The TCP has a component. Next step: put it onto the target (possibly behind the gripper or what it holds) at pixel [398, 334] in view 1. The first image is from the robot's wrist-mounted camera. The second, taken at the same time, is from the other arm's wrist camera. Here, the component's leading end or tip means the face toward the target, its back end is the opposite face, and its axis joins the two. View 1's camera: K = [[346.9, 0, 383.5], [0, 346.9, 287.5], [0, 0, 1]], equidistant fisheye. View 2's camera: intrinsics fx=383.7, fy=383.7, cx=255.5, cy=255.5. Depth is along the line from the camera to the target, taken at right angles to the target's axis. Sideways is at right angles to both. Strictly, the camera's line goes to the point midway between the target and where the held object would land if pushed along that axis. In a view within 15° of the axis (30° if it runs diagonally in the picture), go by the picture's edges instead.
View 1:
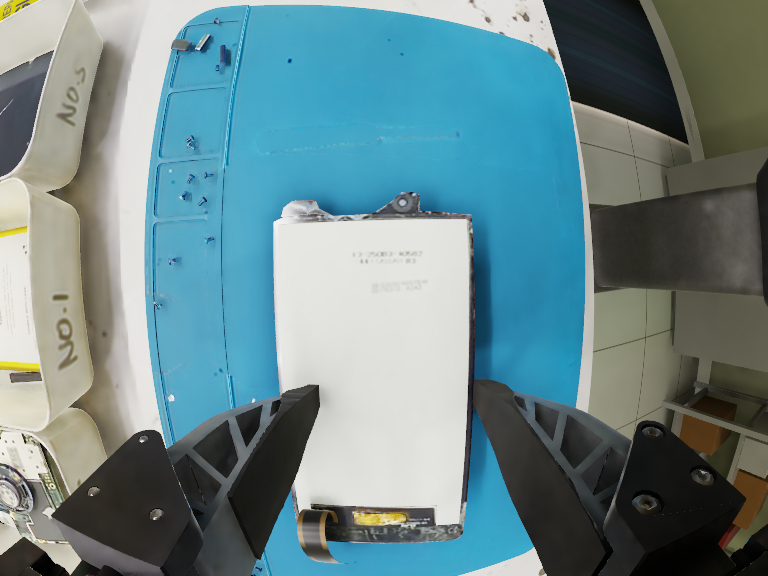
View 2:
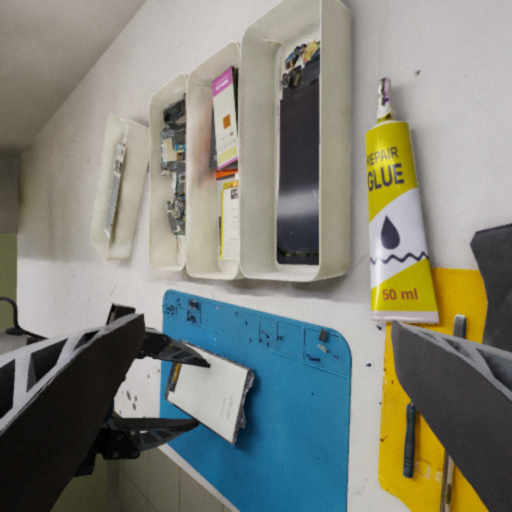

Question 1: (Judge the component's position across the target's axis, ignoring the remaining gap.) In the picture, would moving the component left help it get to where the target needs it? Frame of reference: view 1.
No
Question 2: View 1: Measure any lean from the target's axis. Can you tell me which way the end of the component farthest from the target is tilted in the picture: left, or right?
Left
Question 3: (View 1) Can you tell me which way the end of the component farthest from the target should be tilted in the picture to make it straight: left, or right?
Right
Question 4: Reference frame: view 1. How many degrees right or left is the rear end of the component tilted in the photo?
15° left.
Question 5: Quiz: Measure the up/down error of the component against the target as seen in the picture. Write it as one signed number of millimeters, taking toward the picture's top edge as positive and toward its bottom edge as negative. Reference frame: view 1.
-26.3 mm
